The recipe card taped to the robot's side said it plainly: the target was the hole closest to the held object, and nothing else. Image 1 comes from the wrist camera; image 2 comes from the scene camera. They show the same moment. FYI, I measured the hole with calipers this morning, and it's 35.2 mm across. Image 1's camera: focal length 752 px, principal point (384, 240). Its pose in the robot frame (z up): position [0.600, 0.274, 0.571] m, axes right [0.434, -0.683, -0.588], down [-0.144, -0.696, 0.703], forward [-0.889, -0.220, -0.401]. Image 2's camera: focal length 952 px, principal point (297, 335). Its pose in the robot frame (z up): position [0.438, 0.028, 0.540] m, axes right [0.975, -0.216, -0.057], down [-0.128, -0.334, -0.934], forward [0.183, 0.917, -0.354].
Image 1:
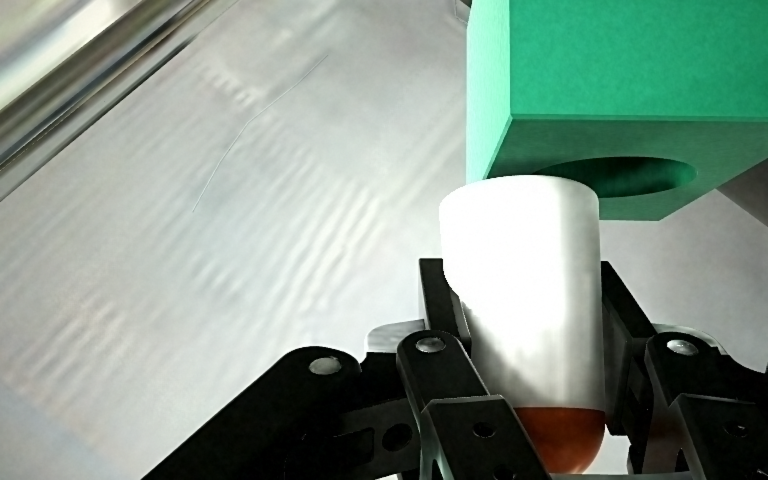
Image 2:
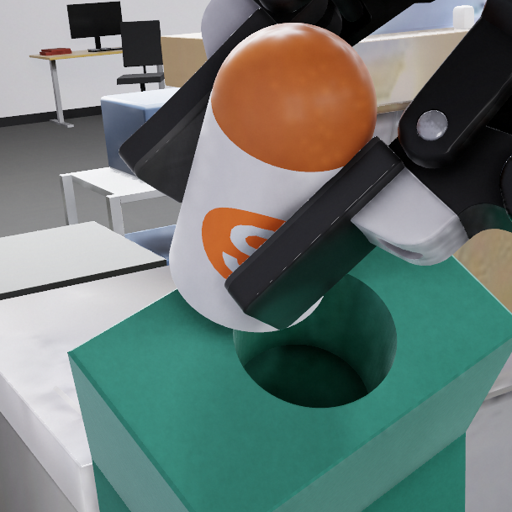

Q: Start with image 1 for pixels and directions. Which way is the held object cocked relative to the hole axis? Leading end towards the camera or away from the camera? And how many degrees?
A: Away, 8°
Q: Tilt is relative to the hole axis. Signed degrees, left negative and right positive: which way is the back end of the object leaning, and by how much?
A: +3°
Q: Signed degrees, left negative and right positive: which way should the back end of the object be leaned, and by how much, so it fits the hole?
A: -3°
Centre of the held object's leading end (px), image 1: (517, 204)
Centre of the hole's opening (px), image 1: (609, 179)
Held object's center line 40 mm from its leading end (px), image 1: (527, 388)
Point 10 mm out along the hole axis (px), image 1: (610, 225)
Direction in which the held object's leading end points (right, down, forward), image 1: [0.00, -0.95, 0.31]
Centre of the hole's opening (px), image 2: (315, 333)
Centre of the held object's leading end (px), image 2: (248, 268)
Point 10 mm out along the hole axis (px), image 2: (320, 308)
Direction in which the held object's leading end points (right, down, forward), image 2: [-0.22, 0.56, 0.80]
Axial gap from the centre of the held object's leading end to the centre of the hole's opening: 5 mm
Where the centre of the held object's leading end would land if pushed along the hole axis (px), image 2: (247, 281)
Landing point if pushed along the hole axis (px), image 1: (517, 182)
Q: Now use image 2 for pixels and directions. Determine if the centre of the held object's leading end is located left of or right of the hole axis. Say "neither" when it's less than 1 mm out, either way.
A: Left
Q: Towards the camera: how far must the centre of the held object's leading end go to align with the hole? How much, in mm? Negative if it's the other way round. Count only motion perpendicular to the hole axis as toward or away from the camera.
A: 11
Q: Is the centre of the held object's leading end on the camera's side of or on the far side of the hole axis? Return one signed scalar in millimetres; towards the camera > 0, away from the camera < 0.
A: -11
